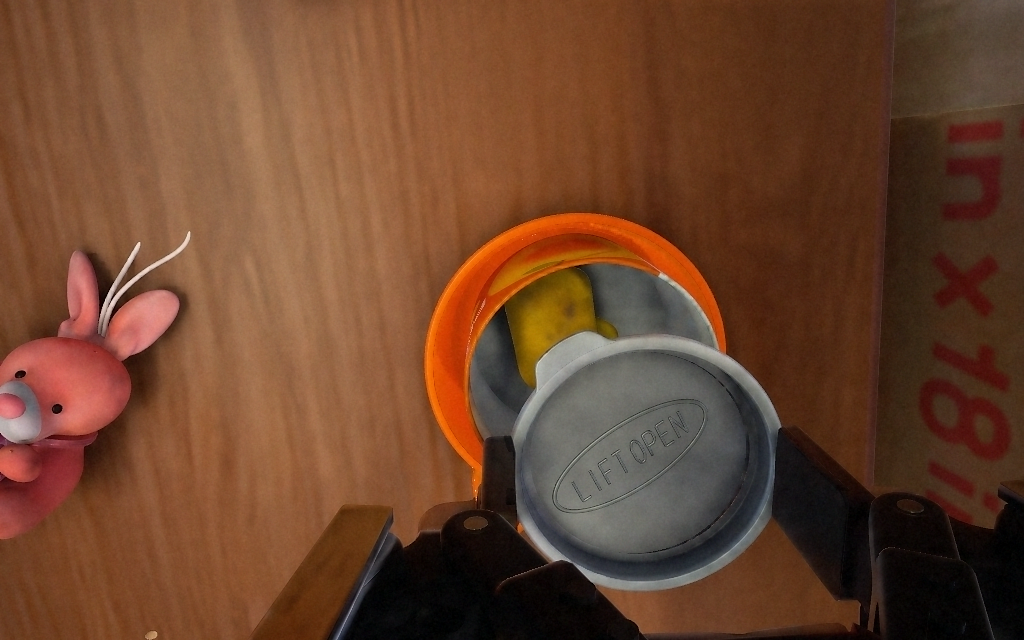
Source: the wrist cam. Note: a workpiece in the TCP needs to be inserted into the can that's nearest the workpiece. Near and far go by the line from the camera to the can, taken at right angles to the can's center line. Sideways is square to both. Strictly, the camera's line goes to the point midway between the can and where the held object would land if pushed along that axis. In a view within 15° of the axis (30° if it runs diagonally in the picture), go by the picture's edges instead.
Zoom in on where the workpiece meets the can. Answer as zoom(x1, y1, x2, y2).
zoom(370, 120, 890, 640)
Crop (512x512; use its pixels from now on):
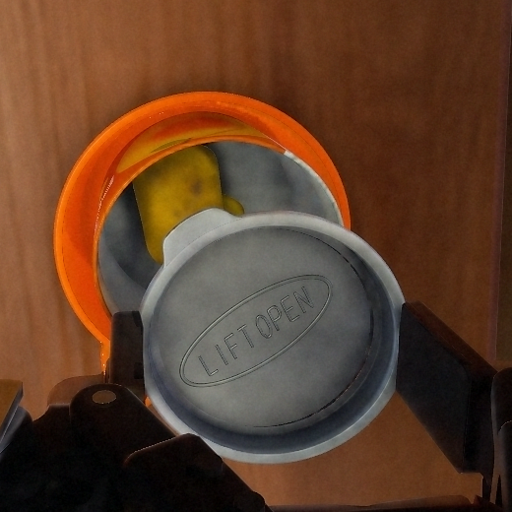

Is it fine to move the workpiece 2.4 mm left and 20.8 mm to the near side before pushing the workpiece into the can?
Yes. It's already straight, so go ahead.

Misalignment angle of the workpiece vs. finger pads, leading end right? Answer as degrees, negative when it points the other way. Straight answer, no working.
-0.1
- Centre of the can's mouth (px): (220, 261)
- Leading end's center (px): (264, 329)
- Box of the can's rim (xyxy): [99, 141, 342, 373]
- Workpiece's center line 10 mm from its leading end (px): (272, 346)
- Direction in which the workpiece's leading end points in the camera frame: [-0.02, -0.23, 0.97]
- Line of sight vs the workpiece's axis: 27.1°
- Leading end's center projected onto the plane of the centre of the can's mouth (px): (262, 325)
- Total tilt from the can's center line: 1.0°
